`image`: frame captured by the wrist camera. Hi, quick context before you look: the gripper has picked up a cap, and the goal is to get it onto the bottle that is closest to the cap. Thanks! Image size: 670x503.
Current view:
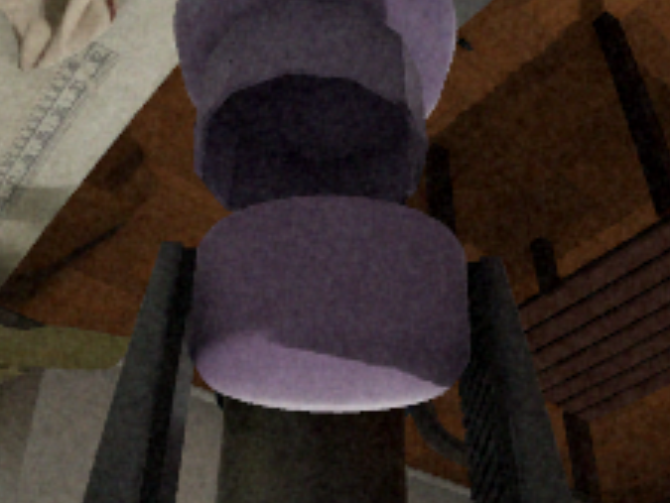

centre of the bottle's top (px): [309, 159]
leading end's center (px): [330, 257]
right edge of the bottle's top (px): [427, 163]
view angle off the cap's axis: 65°
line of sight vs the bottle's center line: 45°
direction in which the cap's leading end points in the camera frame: [0.03, -0.92, 0.38]
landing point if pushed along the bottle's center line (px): [331, 200]
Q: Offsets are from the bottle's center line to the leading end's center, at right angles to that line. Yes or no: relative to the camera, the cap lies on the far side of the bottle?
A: Yes
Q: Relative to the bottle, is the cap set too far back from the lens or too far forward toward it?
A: Too far back from the lens, 12.7 mm.
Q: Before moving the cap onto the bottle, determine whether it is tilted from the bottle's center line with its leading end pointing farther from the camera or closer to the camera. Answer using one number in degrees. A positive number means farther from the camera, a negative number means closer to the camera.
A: -14
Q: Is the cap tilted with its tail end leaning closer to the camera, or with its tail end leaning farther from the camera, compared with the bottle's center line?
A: farther
